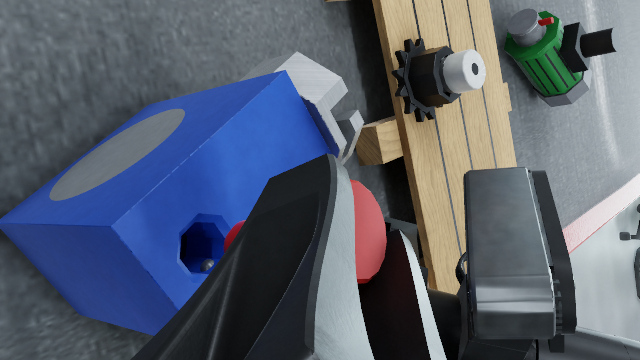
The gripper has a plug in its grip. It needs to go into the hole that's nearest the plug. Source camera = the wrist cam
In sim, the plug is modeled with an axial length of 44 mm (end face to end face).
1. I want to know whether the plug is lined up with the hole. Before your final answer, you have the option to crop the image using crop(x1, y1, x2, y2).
crop(150, 60, 450, 360)
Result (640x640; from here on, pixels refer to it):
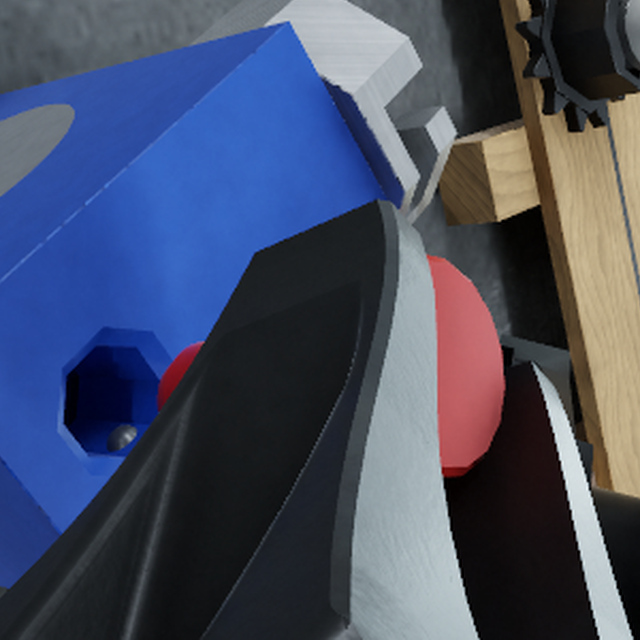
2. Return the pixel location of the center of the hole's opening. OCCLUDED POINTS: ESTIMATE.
[122, 401]
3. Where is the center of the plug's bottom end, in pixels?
[189, 403]
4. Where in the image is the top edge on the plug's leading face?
[187, 354]
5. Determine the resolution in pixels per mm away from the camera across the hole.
5.5
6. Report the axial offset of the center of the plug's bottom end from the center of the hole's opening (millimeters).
19
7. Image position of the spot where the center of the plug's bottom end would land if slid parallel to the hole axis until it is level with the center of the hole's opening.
[110, 398]
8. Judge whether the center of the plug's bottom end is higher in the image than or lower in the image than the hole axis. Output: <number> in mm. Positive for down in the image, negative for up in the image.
0
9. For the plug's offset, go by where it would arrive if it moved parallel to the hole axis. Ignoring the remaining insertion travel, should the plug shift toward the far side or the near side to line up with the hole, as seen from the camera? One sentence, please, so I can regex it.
It should shift toward the far side.
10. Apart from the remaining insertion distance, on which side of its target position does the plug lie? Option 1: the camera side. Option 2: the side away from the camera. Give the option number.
1
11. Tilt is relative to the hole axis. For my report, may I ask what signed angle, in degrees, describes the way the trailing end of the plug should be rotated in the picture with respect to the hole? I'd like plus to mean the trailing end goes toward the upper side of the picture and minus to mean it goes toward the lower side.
-8°
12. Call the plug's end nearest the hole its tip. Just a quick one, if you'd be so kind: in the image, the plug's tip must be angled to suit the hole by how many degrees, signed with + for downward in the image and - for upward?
-8°
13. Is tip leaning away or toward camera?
toward
